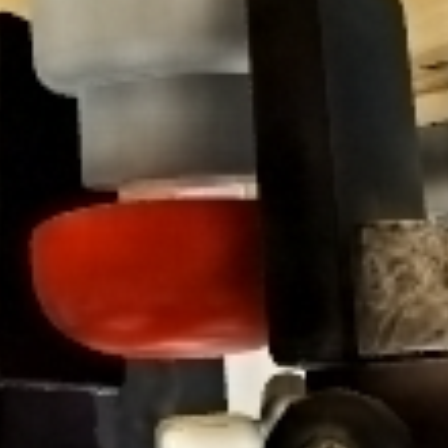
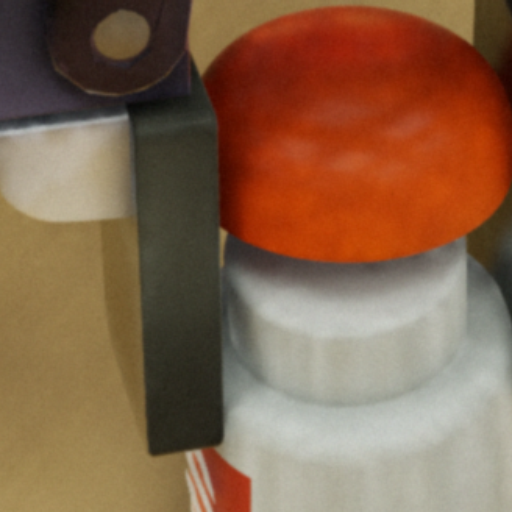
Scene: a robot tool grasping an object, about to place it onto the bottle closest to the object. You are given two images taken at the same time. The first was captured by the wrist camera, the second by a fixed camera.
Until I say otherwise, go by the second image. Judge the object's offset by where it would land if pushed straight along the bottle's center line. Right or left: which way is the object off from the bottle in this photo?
It's off to the right.
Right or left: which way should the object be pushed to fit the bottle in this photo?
It should be pushed to the left.
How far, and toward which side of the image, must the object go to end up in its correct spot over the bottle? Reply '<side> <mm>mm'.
left 0.8mm
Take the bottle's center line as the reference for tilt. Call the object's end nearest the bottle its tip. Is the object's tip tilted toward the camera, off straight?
Yes.
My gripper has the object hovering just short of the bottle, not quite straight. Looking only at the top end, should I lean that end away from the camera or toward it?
Toward the camera.
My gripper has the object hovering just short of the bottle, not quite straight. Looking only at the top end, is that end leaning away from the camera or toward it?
Away from the camera.
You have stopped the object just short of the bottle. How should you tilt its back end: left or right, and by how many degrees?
Left, 2°
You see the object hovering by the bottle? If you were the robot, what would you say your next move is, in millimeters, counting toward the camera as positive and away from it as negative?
+4.8 mm
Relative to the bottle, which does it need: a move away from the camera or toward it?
toward
